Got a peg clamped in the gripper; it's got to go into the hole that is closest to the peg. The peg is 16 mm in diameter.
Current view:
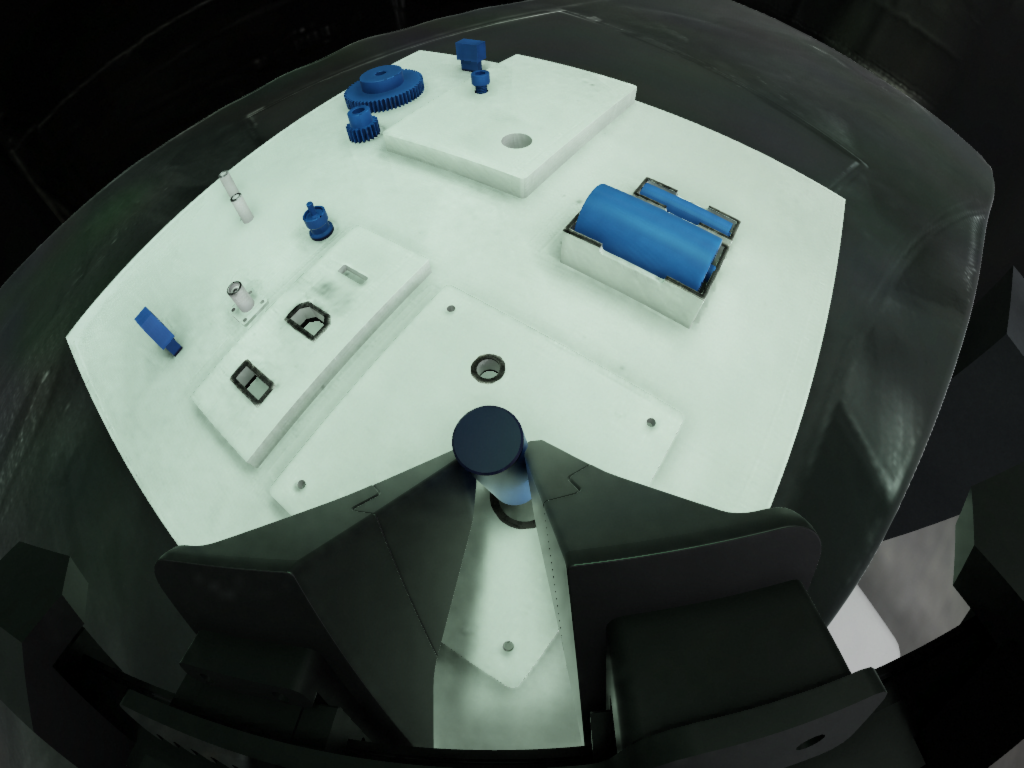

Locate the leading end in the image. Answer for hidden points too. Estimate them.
[515, 481]
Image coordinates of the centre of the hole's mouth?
[524, 496]
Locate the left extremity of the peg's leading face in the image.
[490, 481]
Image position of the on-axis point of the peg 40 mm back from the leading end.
[494, 449]
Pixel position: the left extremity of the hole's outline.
[498, 496]
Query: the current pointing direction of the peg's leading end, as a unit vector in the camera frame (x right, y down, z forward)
[0.13, 0.39, 0.91]
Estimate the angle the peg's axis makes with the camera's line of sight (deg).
13 degrees
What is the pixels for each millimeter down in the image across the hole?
3.0
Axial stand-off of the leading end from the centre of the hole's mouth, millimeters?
Can't tell exactly from nearly end-on: probably 0 to 16 mm. A look from the side would help.
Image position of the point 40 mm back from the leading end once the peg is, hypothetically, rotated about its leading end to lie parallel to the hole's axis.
[512, 437]
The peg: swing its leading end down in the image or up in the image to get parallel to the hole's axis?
Down
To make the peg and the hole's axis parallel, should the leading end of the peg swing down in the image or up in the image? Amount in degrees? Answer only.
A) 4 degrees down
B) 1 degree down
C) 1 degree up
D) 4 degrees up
A
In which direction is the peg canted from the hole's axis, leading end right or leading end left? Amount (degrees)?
Right, 6 degrees
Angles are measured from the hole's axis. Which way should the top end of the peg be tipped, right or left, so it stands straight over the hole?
It should be tipped right.
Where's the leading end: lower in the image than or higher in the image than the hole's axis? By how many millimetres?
Higher, 4 mm
